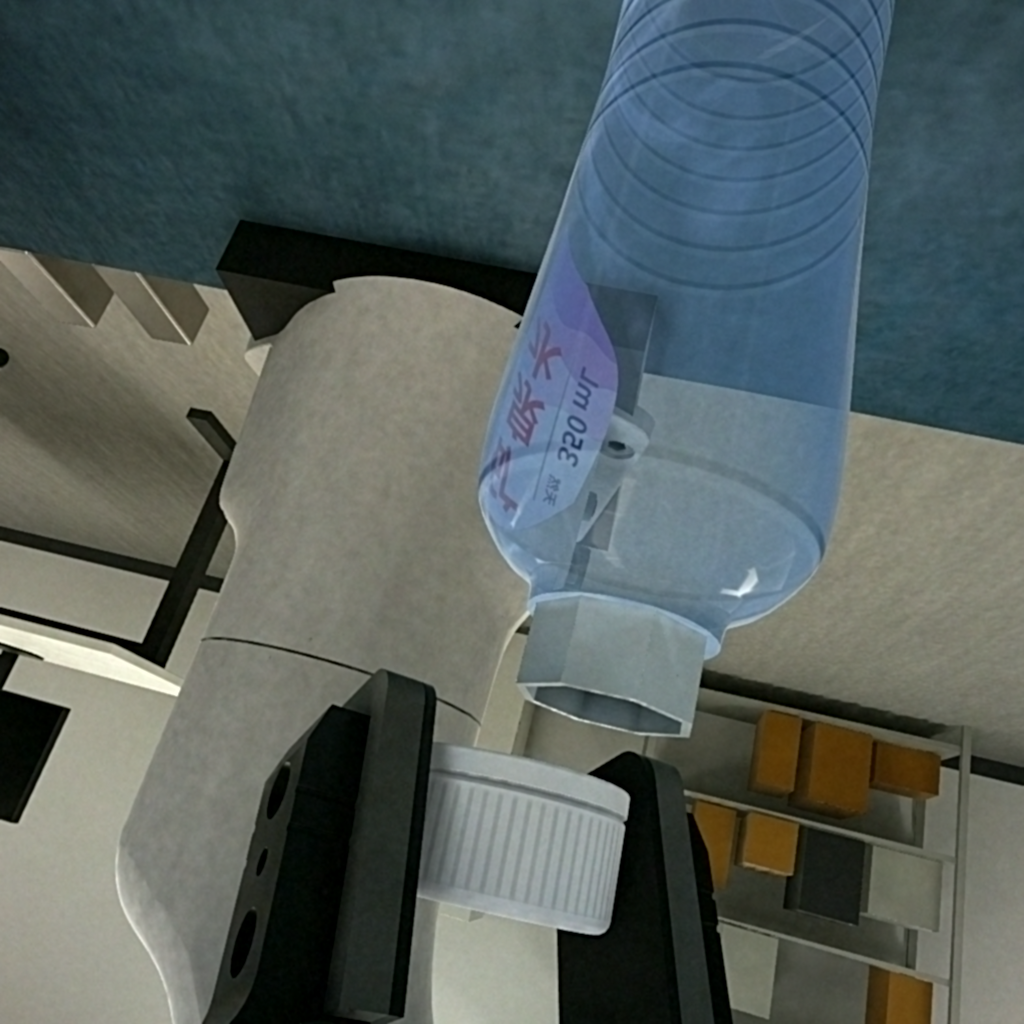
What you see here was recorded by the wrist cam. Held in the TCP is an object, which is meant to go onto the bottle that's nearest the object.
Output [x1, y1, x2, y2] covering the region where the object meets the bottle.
[190, 360, 760, 930]
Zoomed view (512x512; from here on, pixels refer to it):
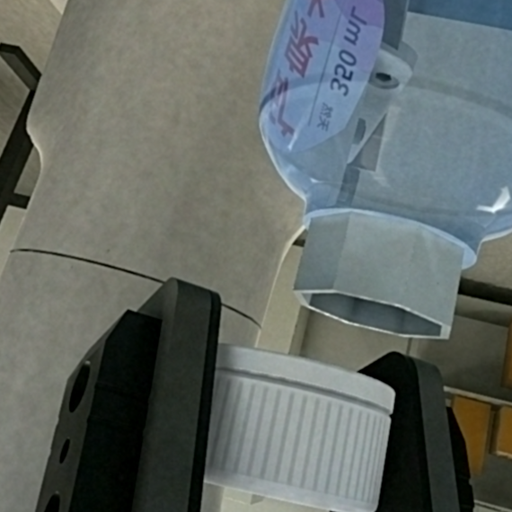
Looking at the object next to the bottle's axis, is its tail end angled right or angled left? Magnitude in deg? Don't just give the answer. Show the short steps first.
Leading end at (286, 369)
10 mm back along its center line: (272, 439)
If it were straight, that would be at (268, 439)
The difference has a component of 3.7 px right
At about 6.9 px/mm, that's 3.7 / 6.9 = 0.5 mm
Its tail end leans asin(0.5 / 10) = 3° that way, so its leading end points left
Answer: right, 3°
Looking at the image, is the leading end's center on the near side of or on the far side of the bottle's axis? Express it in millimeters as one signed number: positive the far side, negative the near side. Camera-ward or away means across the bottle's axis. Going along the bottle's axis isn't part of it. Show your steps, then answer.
Leading end at (286, 369), bottle at (371, 315)
Gap along the axis ≈ 12.6 mm
Pushed straight on, it lands at (306, 288)
Its miss has a component of 9.4 px to the near side
Scale that way ≈ 1.21 px/mm
Offset = 9.4 / 1.21 = 7.8 mm
Answer: -7.8
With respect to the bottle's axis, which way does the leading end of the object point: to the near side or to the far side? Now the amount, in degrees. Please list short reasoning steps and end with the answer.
If it were straight, the object would be seen about 85° from end-on
It's seen about 83° from end-on
Its tail end leans 85 - 83 = 2° to the near side, so its leading end points to the far side
Answer: far side, 2°
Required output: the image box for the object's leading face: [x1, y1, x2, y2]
[179, 340, 394, 395]
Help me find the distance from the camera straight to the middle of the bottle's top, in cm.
12.6 cm
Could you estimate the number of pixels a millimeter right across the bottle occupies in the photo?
6.1
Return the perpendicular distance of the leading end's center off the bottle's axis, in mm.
13.6 mm
